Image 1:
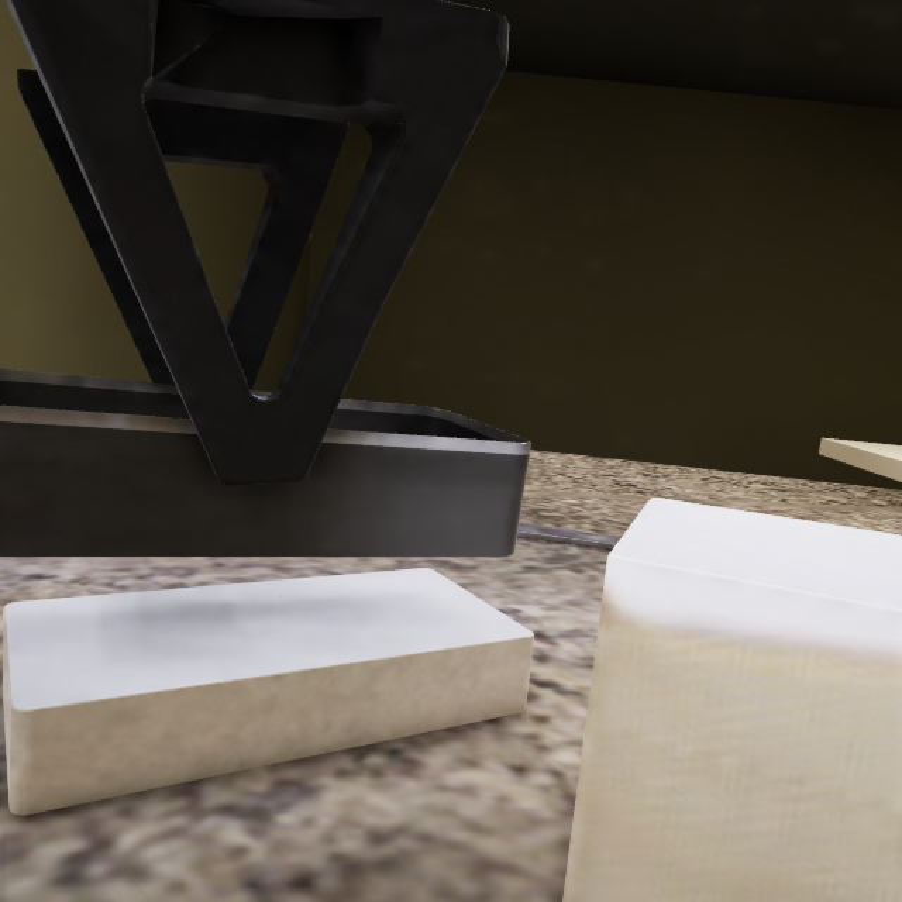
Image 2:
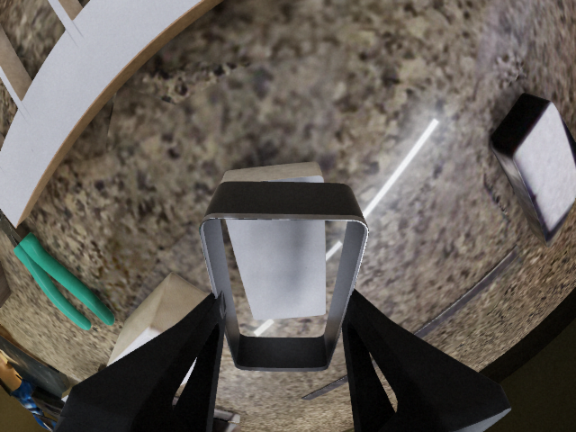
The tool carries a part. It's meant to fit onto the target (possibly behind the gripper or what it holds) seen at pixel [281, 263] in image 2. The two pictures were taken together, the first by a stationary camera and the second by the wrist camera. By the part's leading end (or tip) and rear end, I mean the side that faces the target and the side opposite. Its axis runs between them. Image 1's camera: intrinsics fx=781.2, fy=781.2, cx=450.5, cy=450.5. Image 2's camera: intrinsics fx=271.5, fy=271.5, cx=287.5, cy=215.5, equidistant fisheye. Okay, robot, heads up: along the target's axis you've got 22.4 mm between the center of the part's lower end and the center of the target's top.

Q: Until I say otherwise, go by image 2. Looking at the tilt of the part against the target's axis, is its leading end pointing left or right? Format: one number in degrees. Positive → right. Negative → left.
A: 1
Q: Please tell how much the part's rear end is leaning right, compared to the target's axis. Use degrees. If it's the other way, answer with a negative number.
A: -1
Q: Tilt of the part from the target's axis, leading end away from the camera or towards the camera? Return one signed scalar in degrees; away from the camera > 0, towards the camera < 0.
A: -2
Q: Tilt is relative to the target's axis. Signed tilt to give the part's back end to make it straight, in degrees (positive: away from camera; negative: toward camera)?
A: -2°
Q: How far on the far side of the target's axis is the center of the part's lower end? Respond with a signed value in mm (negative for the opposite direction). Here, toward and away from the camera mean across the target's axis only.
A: -9
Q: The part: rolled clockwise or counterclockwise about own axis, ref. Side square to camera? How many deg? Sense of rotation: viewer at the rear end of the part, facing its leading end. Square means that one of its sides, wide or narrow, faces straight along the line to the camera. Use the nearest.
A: 0°
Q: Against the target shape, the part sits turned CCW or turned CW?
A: CW
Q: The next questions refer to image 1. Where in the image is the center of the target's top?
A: [279, 619]
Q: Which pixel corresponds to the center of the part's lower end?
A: [244, 517]
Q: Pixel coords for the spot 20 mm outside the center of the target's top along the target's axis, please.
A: [286, 528]
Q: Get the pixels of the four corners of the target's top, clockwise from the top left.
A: [1, 601], [431, 566], [541, 636], [8, 714]
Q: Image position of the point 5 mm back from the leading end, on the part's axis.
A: [246, 494]
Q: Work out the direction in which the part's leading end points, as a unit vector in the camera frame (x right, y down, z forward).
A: [-0.13, 0.98, 0.15]
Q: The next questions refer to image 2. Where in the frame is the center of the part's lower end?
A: [282, 281]
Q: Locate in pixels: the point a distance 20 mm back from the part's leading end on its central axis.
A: [282, 316]
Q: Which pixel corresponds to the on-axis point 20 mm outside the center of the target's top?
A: [281, 290]
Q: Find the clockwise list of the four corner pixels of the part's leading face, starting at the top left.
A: [213, 180], [355, 183], [324, 337], [239, 336]
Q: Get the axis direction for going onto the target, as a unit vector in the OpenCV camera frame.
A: [-0.02, -0.53, 0.85]
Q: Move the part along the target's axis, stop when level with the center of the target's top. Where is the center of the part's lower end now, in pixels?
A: [282, 251]
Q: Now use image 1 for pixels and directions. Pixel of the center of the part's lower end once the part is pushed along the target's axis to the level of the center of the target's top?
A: [237, 621]
